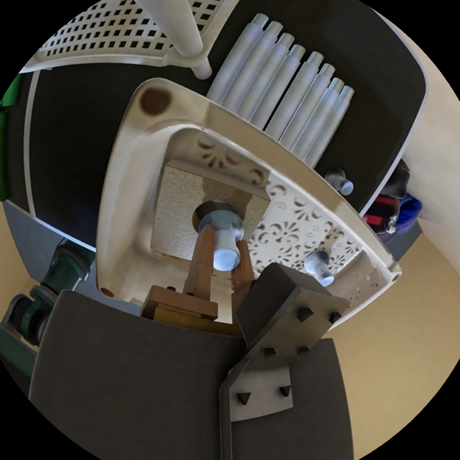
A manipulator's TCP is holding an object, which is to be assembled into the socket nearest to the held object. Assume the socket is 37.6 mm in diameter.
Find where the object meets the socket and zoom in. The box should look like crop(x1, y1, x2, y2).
crop(180, 150, 290, 260)
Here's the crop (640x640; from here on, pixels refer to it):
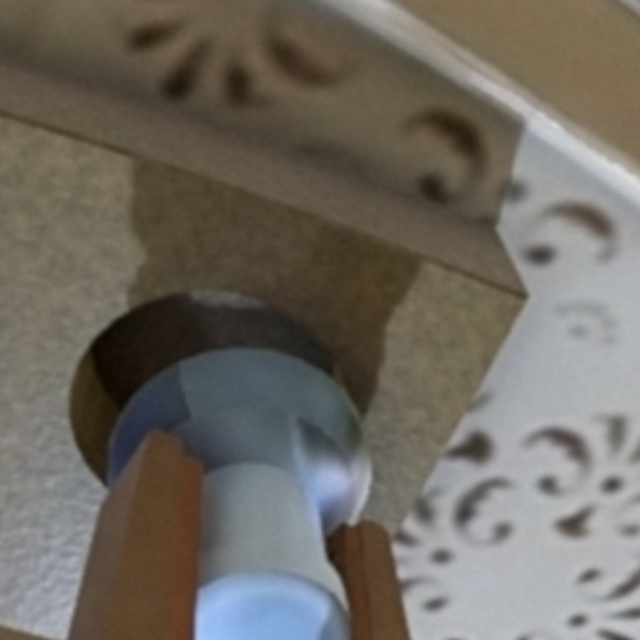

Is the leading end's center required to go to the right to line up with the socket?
no

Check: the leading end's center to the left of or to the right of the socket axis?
right

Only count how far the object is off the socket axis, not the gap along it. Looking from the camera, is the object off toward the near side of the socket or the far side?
Far side

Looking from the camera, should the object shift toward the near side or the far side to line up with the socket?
Near side

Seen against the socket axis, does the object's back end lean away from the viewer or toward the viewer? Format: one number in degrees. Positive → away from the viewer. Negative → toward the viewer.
-1

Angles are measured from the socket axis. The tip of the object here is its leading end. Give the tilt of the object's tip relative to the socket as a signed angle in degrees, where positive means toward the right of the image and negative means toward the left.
-5°

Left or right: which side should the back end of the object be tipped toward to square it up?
Left
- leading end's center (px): (238, 462)
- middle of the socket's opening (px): (207, 417)
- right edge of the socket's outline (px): (347, 425)
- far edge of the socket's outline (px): (202, 528)
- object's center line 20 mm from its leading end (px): (250, 561)
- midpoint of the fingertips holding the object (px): (246, 519)
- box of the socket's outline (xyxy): [69, 290, 347, 528]
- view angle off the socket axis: 32°
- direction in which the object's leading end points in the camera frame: [-0.11, -0.57, 0.82]
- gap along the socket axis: 7.2 mm
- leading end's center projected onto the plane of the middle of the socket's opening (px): (239, 432)
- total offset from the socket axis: 4.8 mm
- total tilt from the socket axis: 5°
